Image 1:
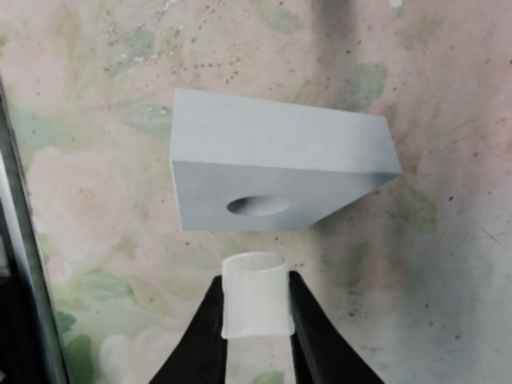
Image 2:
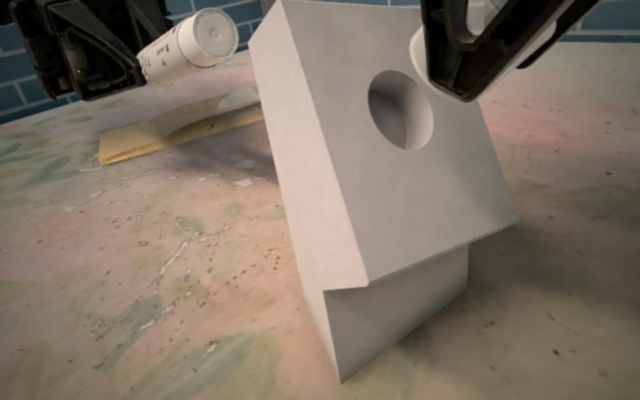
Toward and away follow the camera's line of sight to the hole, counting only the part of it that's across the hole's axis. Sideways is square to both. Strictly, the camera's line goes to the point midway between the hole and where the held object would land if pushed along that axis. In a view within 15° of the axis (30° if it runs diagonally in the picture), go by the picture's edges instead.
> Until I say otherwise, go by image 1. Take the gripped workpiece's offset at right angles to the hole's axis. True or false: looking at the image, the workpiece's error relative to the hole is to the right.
False
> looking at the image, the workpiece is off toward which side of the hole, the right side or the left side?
the left side
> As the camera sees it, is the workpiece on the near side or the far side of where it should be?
the near side
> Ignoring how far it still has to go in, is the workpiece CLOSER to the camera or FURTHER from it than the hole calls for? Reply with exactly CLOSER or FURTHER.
CLOSER
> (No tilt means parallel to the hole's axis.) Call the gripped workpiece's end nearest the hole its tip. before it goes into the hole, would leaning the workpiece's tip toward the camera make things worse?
no
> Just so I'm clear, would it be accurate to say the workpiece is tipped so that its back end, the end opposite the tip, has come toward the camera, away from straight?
Yes
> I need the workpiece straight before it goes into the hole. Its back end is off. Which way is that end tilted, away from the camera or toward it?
Toward the camera.
